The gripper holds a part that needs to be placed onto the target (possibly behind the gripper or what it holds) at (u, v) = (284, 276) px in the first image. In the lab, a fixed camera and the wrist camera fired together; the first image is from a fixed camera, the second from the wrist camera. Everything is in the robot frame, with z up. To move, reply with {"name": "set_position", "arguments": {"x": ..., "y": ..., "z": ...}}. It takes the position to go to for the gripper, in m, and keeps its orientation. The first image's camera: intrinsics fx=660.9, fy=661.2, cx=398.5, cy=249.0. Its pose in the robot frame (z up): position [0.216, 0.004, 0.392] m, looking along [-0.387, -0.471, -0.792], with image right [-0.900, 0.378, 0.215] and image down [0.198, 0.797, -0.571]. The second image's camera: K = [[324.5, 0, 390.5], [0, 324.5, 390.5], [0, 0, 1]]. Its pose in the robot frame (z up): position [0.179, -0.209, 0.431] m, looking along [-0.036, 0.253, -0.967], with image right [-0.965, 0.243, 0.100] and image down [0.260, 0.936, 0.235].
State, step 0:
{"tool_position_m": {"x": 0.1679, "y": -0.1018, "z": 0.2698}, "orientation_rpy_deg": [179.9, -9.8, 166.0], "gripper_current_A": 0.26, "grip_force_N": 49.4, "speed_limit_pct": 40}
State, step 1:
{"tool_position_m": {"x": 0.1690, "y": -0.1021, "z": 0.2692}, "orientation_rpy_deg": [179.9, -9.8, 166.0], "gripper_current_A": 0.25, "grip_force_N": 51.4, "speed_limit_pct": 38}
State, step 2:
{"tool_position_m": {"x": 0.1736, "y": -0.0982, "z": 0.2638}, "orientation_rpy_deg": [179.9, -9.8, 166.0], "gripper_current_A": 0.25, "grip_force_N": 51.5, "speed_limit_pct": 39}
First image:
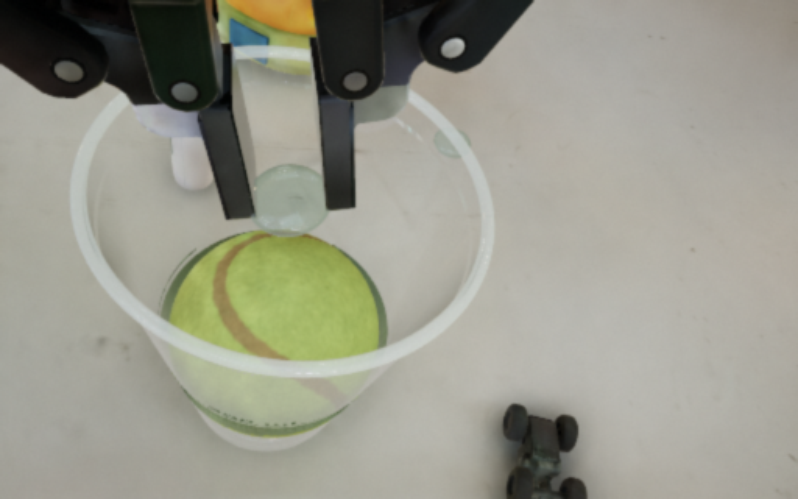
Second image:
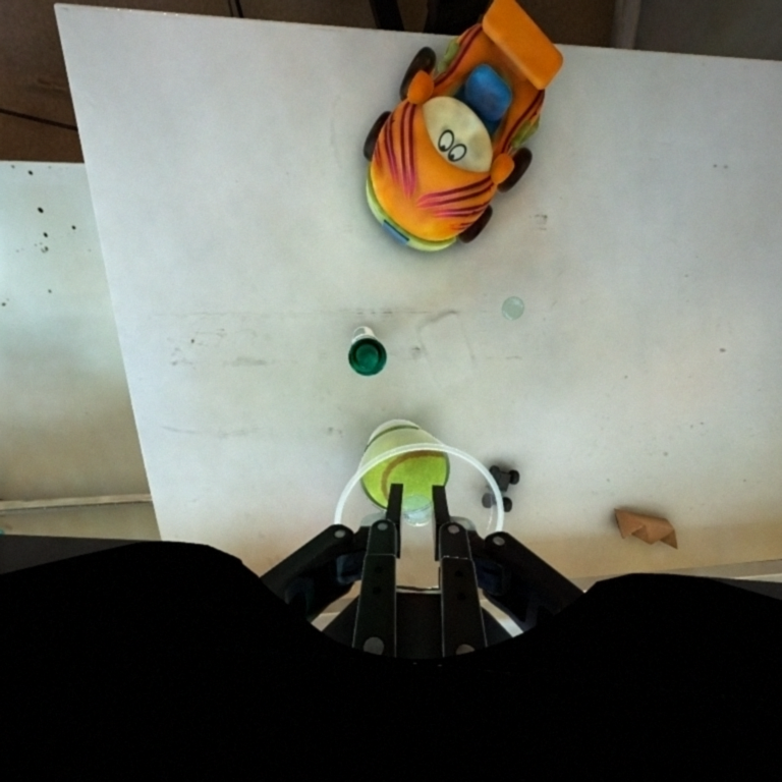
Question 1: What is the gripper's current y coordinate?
-0.0982

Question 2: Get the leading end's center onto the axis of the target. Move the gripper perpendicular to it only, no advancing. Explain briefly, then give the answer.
Now at {"x": 0.1736, "y": -0.0982, "z": 0.2638}
Move by {"x": 0.0005, "y": 0.0035, "z": 0.0000}
x: 0.1736 + 0.0005 = 0.1741
y: -0.0982 + 0.0035 = -0.0947
z: 0.2638 + 0.0000 = 0.2638
Final answer: {"name": "set_position", "arguments": {"x": 0.1741, "y": -0.0947, "z": 0.2638}}

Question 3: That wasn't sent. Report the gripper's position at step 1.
{"x": 0.1690, "y": -0.1021, "z": 0.2692}
